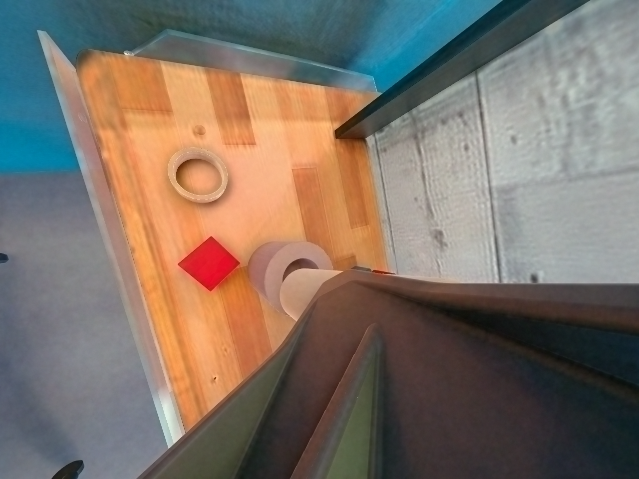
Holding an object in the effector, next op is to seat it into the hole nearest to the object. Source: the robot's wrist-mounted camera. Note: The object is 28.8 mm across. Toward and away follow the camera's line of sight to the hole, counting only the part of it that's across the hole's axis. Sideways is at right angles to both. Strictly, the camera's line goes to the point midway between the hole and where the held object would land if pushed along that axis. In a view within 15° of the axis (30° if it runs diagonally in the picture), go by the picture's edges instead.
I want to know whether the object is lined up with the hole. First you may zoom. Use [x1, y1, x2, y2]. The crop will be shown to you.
[230, 240, 350, 360]
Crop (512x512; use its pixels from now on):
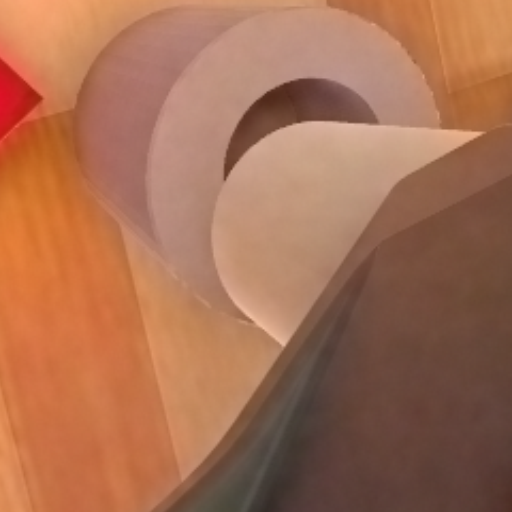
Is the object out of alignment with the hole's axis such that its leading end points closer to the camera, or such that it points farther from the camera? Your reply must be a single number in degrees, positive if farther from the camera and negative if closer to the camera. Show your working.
If it were straight, the object would be seen about 28° from end-on
It's seen about 21° from end-on
Its rear end leans 28 - 21 = 7° closer to the camera, so its leading end points farther from the camera
Answer: 7
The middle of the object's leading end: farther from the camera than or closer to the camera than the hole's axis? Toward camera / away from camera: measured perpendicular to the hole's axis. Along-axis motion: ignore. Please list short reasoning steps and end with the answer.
Leading end at (313, 225), hole at (309, 166)
Gap along the axis ≈ 22.6 mm
Pushed straight in, it lands at (254, 194)
Its miss has a component of 37.5 px closer to the camera
Scale that way ≈ 5.55 px/mm
Offset = 37.5 / 5.55 = 6.8 mm
Answer: Closer
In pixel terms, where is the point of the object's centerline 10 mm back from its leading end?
(339, 236)
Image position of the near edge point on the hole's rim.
(233, 130)
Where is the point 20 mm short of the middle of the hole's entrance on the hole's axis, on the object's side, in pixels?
(365, 188)
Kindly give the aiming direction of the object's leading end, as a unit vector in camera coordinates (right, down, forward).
[-0.41, 0.10, 0.91]
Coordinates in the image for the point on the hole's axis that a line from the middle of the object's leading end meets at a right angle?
(374, 192)
